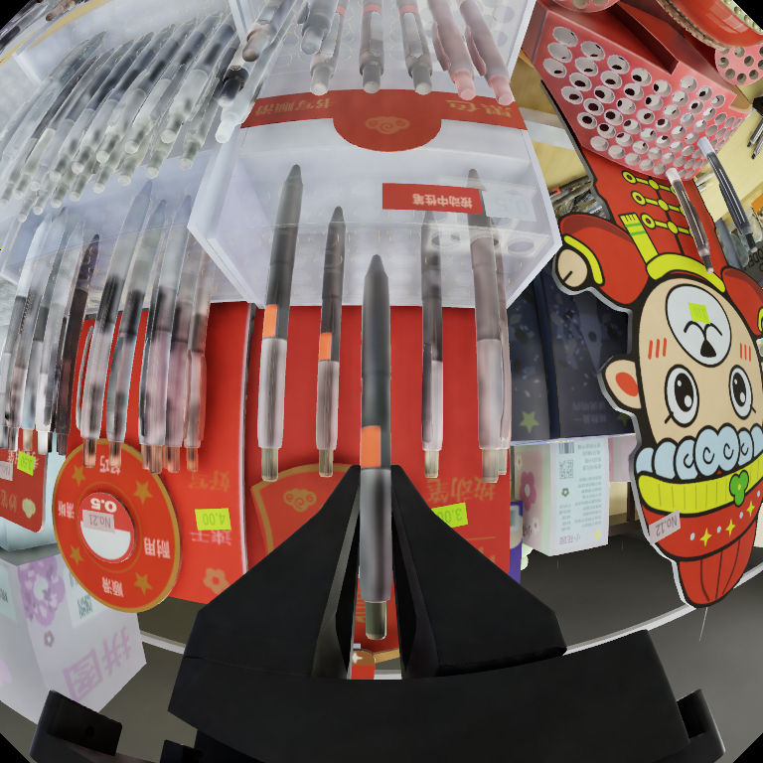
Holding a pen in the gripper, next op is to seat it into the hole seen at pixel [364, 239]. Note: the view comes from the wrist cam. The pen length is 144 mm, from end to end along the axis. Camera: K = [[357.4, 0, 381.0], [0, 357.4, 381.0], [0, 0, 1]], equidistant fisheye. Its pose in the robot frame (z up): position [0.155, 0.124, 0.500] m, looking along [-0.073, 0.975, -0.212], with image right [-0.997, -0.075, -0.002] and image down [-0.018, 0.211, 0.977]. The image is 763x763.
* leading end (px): [376, 256]
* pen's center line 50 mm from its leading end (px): [375, 358]
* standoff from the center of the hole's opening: 4 mm

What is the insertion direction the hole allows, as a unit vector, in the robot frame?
[0.00, 0.00, -1.00]

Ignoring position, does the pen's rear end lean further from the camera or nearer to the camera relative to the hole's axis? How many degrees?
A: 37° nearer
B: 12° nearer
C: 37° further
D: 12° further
B

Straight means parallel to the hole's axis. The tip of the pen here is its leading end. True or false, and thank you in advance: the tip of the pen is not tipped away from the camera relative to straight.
False
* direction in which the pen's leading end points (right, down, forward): [0.00, -0.91, 0.40]
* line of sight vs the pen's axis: 46°

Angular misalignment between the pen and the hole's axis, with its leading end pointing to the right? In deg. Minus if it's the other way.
0

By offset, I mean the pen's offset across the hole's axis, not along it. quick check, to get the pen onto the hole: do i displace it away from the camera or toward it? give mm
toward the camera, 7 mm

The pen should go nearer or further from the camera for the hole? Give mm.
Nearer, 7 mm.
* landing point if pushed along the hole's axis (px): [376, 248]
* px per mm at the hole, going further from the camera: 1.3
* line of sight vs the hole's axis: 55°

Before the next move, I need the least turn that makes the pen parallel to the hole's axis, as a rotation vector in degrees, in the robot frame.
[-12, -1, 0]

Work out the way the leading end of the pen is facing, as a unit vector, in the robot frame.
[-0.01, 0.20, -0.98]
